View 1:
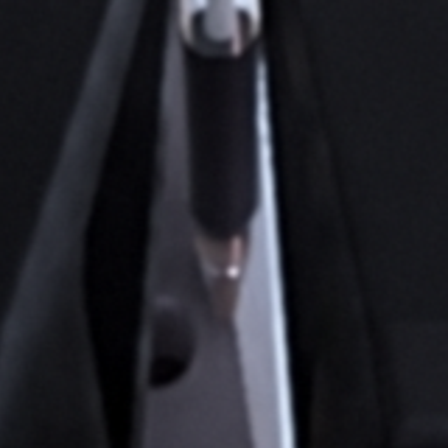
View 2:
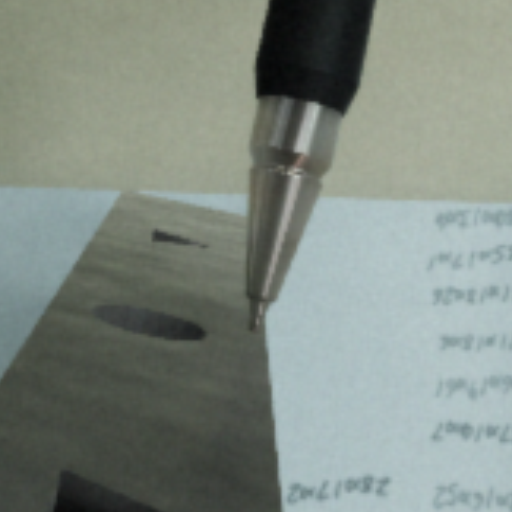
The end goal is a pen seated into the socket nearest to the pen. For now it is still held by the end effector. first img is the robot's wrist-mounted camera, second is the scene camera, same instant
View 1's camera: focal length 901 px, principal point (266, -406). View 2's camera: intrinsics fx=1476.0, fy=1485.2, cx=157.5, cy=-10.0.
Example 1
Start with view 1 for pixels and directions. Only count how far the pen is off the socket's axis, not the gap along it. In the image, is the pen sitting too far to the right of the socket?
Yes

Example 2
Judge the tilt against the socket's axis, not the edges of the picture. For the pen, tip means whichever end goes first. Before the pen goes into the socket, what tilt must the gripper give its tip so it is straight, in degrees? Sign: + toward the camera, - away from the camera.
-13°

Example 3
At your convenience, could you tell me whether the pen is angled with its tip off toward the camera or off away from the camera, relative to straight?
Toward

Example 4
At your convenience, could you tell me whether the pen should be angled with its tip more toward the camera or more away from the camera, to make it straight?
Away
